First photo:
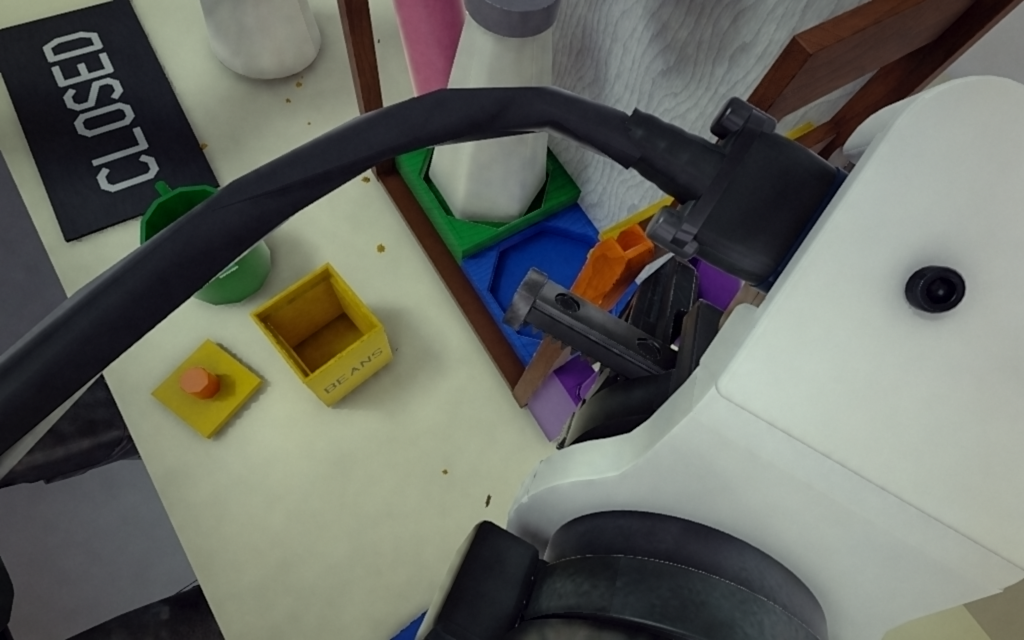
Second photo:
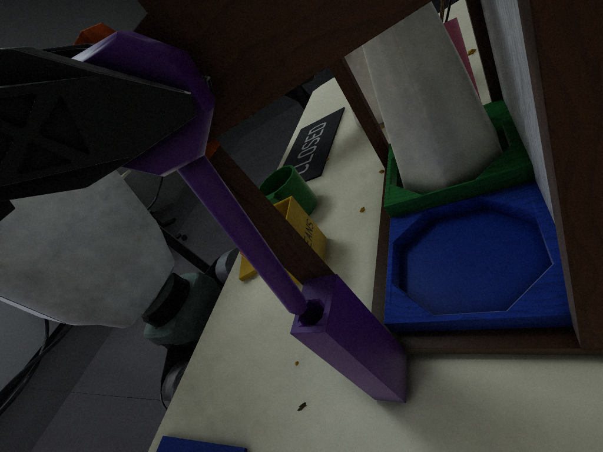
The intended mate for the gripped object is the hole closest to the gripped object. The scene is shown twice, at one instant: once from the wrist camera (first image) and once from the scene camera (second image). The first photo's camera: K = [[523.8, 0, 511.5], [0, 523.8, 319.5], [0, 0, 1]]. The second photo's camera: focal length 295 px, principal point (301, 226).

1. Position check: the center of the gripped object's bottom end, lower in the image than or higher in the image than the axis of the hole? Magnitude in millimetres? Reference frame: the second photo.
Lower, 2.3 mm
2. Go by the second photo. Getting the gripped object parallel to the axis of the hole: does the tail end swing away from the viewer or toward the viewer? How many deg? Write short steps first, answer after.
If it were straight, the gripped object would be seen about 48° from end-on
It's seen about 42° from end-on
Its tail end leans 48 - 42 = 6° toward the viewer, so its leading end points away from the viewer
=> Away, 6°
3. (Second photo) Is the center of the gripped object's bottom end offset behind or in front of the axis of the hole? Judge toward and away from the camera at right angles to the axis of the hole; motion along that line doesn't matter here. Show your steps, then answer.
The second photo: leading end at (299, 308), hole at (311, 312)
The first photo: leading end at (586, 395), hole at (588, 392)
Let g be the gap along the axis, d the offset away from the second photo's camera, and s the offset downward in the second photo
s ≈ 2.3 mm
In the second photo it looks 5.1 mm out along the axis: 0.71 g + 0.7 d - 0.01 s = 5.1
In the first photo it looks -1.6 mm out along the axis: 0.34 g - 0.7 d - 0.63 s = -1.6
Solving: g = 4.7 mm, d = 2.5 mm
=> Behind
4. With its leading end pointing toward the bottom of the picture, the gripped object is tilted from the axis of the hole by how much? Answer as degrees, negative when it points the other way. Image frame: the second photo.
8
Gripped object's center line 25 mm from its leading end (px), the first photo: (605, 376)
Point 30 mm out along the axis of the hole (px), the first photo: (605, 378)
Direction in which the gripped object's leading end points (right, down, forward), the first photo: [-0.23, 0.46, 0.86]
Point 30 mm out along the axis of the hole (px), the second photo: (272, 276)
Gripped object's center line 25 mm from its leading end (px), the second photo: (275, 275)
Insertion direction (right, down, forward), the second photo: [0.56, 0.64, 0.52]
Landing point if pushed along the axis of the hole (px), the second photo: (305, 313)
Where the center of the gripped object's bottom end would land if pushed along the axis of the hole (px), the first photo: (584, 397)
